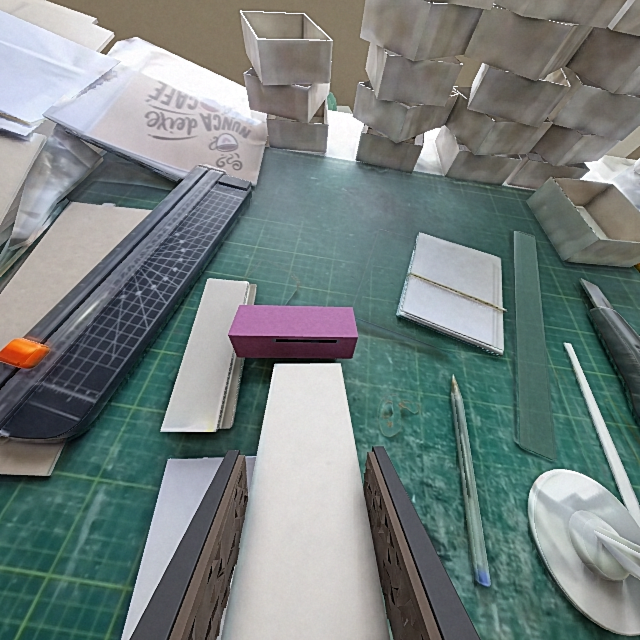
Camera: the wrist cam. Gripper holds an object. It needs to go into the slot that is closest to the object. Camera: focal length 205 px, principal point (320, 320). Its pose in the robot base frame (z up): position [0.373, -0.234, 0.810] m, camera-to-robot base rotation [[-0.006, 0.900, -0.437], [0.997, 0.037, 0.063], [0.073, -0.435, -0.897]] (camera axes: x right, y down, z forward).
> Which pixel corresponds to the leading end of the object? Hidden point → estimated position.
(307, 364)
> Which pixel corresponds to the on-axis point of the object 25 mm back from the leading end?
(307, 396)
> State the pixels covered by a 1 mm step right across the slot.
1.4
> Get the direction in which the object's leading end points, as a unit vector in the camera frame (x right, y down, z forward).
[-0.05, -0.51, 0.86]
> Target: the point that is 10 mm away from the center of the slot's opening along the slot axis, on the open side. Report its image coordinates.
(305, 352)
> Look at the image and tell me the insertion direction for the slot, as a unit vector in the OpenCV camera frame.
[-0.02, -0.71, 0.71]
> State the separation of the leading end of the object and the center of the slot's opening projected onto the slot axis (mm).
17.9
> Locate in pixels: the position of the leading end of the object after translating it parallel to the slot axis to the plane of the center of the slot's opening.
(308, 342)
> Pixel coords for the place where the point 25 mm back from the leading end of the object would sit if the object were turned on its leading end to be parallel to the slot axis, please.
(306, 402)
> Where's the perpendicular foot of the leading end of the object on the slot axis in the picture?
(305, 362)
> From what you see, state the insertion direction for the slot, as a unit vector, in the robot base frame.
[-0.94, 0.00, -0.33]
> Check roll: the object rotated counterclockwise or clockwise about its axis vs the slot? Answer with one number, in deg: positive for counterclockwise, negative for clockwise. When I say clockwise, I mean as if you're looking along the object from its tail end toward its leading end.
1
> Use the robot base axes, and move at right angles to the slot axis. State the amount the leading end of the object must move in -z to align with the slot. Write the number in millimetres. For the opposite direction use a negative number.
-1.6
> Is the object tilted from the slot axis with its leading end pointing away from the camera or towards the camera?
Away
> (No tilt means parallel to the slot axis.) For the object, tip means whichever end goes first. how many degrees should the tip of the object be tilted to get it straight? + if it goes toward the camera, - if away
+14°
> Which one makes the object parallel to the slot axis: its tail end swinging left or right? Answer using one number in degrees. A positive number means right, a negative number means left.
-1
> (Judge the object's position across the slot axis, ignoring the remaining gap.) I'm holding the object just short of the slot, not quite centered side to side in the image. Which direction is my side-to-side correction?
Leftward.
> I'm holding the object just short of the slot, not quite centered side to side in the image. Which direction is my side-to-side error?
Rightward.
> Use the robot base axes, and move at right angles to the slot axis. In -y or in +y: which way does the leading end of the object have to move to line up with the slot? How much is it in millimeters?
1.6 mm -y
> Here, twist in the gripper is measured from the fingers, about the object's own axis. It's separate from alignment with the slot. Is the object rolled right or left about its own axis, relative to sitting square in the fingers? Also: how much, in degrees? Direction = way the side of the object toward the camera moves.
1° left
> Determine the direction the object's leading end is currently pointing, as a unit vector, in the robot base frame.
[-0.83, -0.01, -0.55]
